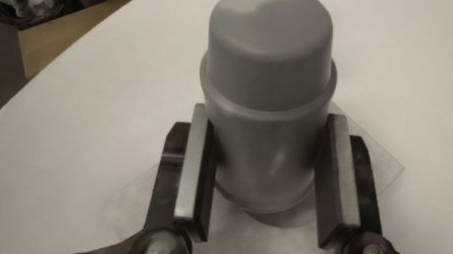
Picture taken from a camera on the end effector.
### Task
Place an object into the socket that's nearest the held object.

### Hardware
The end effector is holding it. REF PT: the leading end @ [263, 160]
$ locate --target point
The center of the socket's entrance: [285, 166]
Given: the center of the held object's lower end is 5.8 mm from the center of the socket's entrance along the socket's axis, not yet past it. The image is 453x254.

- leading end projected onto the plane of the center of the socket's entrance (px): [263, 165]
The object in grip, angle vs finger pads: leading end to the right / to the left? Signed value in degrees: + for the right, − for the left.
2
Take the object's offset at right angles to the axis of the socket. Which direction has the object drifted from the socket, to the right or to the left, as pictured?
It has drifted to the left.
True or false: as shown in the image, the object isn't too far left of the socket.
False
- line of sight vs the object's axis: 29 degrees
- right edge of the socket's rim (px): [343, 177]
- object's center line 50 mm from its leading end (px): [271, 71]
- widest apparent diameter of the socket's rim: 118 px
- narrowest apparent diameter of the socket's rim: 112 px
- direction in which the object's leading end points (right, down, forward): [-0.07, 0.59, 0.81]
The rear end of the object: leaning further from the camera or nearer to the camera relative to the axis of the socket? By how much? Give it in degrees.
further, 10 degrees
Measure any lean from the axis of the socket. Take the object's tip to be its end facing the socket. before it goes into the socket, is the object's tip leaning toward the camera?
yes
